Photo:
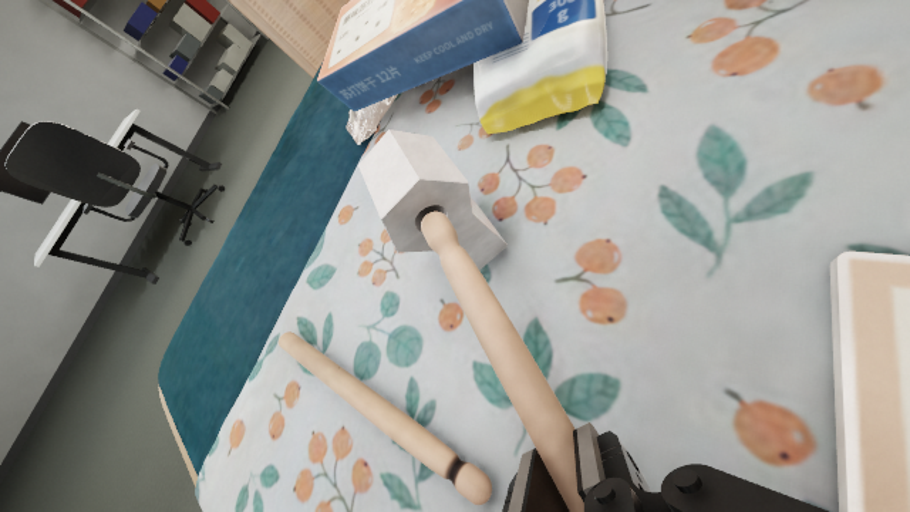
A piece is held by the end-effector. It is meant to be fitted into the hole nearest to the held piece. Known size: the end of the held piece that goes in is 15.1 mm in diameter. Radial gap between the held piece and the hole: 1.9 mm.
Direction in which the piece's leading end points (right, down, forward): [-0.46, -0.81, 0.37]
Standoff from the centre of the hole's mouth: 4.7 mm
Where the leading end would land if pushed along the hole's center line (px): (426, 209)
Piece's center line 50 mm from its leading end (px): (477, 299)
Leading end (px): (429, 214)
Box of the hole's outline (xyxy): [414, 205, 447, 232]

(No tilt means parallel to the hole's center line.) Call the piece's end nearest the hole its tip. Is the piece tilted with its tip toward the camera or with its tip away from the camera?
It's tilted 15° with its tip toward the camera.
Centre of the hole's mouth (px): (431, 219)

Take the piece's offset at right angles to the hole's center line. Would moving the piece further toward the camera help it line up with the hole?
No

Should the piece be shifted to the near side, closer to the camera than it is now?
No
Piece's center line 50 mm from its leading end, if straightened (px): (472, 289)
